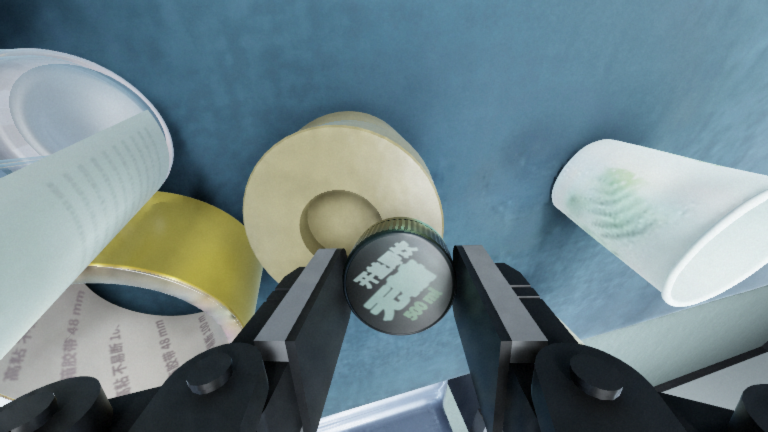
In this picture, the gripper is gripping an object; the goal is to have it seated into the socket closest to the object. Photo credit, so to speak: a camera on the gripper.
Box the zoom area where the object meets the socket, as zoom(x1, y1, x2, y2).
zoom(250, 90, 560, 400)
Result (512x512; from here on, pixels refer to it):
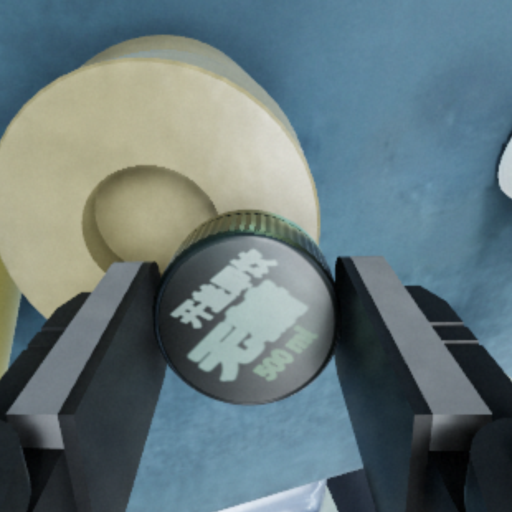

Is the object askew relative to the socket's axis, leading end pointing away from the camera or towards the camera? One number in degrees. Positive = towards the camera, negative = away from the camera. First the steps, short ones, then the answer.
Leading end at [248, 287]
10 mm back along its center line: [248, 309]
If it were straight, that would be at [248, 318]
The difference has a component of 8.4 px towards the camera
At about 4.96 px/mm, that's 8.4 / 4.96 = 1.7 mm
Its tail end leans asin(1.7 / 10) = 10° that way, so its leading end points away from the camera
Final answer: -10
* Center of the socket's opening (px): [151, 232]
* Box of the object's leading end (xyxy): [168, 208, 329, 360]
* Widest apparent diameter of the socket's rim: 142 px
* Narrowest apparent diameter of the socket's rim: 125 px
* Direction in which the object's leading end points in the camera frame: [0.07, -0.21, 0.98]
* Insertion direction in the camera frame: [0.06, -0.38, 0.92]

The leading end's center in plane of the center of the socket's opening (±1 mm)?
No
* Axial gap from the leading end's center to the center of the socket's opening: 18.6 mm
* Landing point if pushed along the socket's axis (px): [249, 243]
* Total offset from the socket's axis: 22.6 mm
